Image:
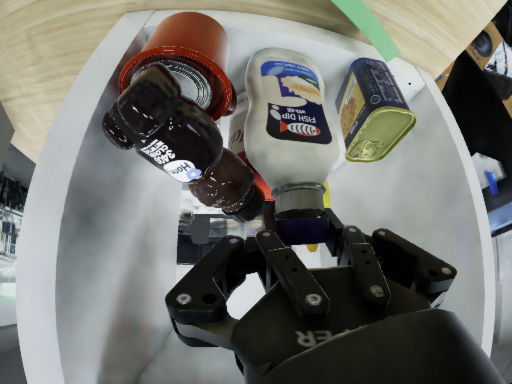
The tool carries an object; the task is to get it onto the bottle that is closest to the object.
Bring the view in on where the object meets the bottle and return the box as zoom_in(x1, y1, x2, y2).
zoom_in(250, 170, 350, 270)
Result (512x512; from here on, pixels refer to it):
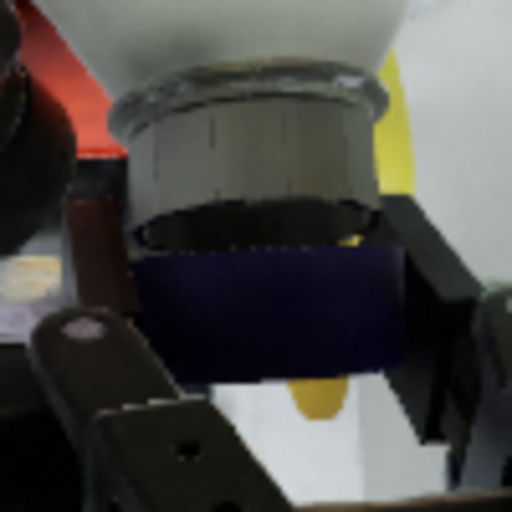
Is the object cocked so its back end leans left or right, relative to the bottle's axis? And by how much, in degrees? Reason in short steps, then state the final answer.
Leading end at (256, 253)
10 mm back along its center line: (258, 325)
If it were straight, that would be at (260, 324)
The difference has a component of 1.9 px left
At about 7.24 px/mm, that's 1.9 / 7.24 = 0.3 mm
Its back end leans asin(0.3 / 10) = 2° that way, so its leading end points right
=> 2 degrees left
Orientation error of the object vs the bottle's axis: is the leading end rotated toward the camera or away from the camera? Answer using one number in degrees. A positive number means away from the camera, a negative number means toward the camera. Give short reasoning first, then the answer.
If it were straight, the object would be seen about 78° from end-on
It's seen about 87° from end-on
Its back end leans 87 - 78 = 9° away from the camera, so its leading end points toward the camera
=> -9
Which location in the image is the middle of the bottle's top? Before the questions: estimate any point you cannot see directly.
(257, 230)
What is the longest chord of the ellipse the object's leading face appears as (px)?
291
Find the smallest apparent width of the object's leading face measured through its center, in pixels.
15
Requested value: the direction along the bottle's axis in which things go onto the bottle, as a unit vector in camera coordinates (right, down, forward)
[-0.01, -0.94, 0.34]
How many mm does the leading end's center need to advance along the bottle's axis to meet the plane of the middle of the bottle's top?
3.1 mm
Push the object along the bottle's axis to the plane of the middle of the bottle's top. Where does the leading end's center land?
(254, 231)
